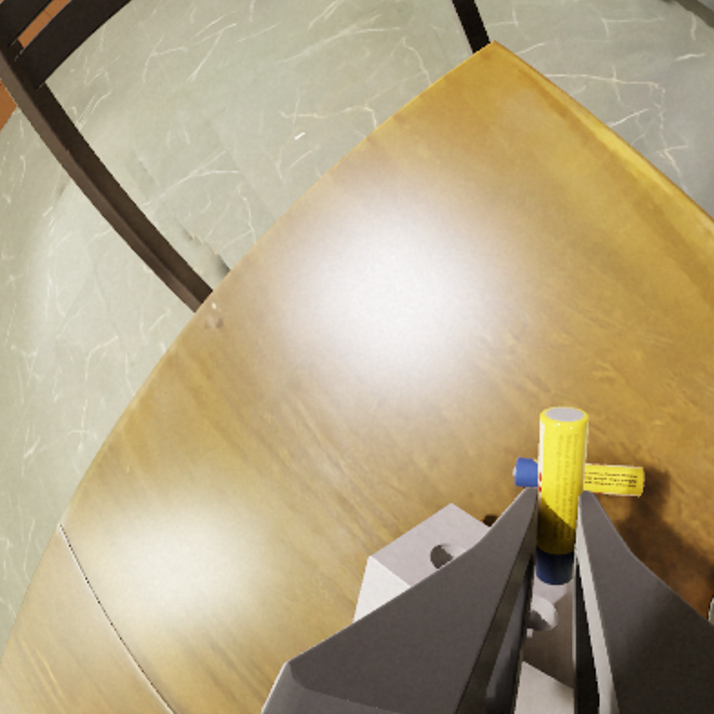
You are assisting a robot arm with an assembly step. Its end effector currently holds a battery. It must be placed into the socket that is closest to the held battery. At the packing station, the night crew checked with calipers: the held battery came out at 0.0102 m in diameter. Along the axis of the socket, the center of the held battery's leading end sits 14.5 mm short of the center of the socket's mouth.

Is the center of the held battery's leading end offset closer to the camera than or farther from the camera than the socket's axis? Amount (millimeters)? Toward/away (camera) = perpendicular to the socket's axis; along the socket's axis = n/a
0 mm

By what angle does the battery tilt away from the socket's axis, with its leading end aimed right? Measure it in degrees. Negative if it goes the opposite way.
18.6

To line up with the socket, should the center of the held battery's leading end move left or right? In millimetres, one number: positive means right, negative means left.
0
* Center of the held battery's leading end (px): (555, 575)
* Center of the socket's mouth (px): (534, 612)
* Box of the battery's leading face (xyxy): [534, 563, 576, 589]
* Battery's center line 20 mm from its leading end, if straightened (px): (587, 516)
